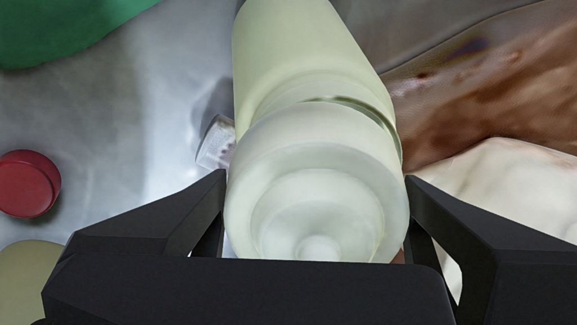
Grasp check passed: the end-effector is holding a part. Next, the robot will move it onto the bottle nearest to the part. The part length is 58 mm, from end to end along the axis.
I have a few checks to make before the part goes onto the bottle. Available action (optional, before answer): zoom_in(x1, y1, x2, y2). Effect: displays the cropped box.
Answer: zoom_in(170, 25, 470, 325)
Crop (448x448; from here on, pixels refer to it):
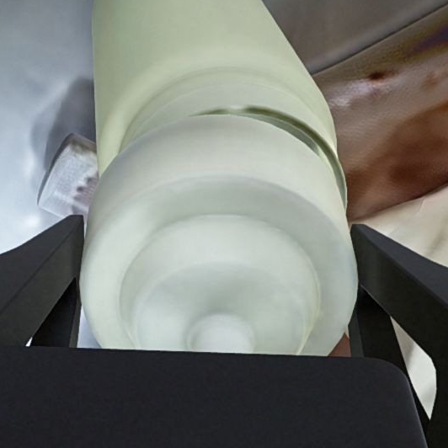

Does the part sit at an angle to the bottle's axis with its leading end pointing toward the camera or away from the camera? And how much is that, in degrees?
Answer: Toward, 1.3°

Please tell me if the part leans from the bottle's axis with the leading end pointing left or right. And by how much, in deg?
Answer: Right, 6.5°

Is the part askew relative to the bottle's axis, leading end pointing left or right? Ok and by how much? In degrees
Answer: Right, 6.5°

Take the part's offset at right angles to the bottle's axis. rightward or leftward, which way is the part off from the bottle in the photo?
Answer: leftward

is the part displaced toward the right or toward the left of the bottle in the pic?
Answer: toward the left
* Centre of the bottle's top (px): (235, 212)
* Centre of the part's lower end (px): (215, 230)
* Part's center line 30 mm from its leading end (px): (219, 316)
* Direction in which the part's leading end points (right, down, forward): [0.01, -0.51, 0.86]
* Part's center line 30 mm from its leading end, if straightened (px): (236, 309)
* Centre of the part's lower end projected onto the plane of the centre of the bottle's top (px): (212, 218)
